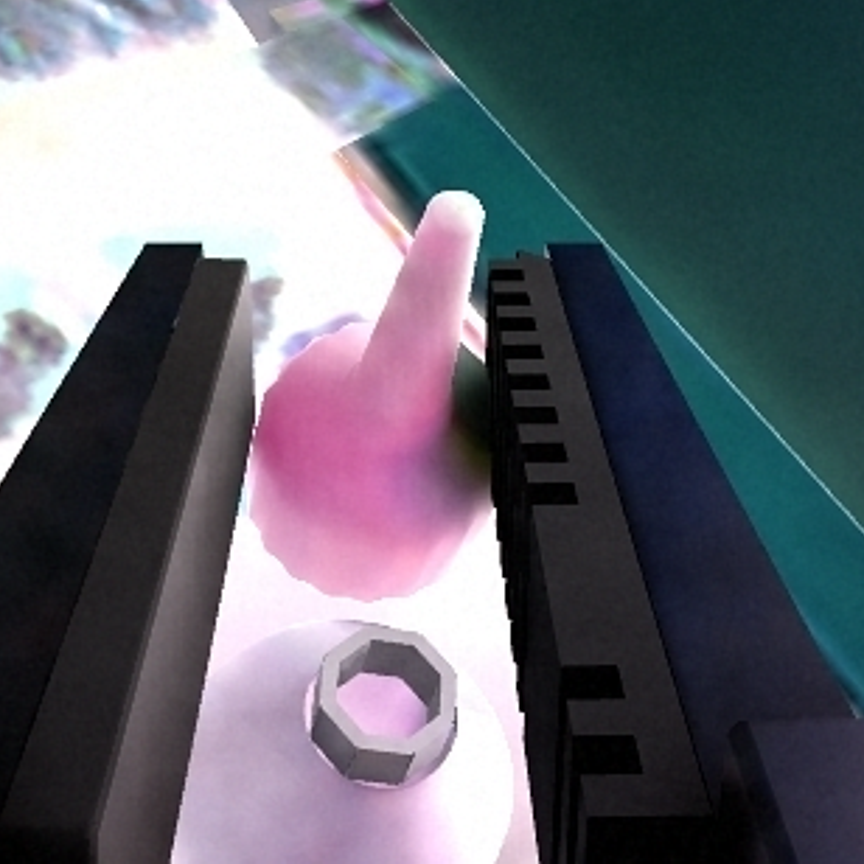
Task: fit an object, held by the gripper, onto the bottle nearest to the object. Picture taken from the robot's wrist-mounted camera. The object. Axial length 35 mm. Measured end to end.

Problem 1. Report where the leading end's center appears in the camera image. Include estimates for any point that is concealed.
[366, 493]
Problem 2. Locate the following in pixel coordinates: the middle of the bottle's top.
[389, 688]
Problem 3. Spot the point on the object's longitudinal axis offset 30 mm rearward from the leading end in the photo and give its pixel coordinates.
[432, 259]
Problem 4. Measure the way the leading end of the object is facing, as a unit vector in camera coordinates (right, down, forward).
[-0.16, 0.47, 0.87]
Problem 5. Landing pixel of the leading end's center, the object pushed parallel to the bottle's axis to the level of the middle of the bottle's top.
[298, 721]
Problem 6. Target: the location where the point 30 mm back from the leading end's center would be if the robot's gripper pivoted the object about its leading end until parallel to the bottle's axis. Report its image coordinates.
[460, 176]
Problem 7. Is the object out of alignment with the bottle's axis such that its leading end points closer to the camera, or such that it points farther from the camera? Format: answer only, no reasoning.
Farther
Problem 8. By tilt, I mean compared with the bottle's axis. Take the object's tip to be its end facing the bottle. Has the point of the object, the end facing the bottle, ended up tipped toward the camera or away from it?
Away from it
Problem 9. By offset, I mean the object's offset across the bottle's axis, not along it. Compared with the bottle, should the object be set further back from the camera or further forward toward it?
Further back
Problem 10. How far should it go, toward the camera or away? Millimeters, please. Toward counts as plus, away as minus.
-6 mm
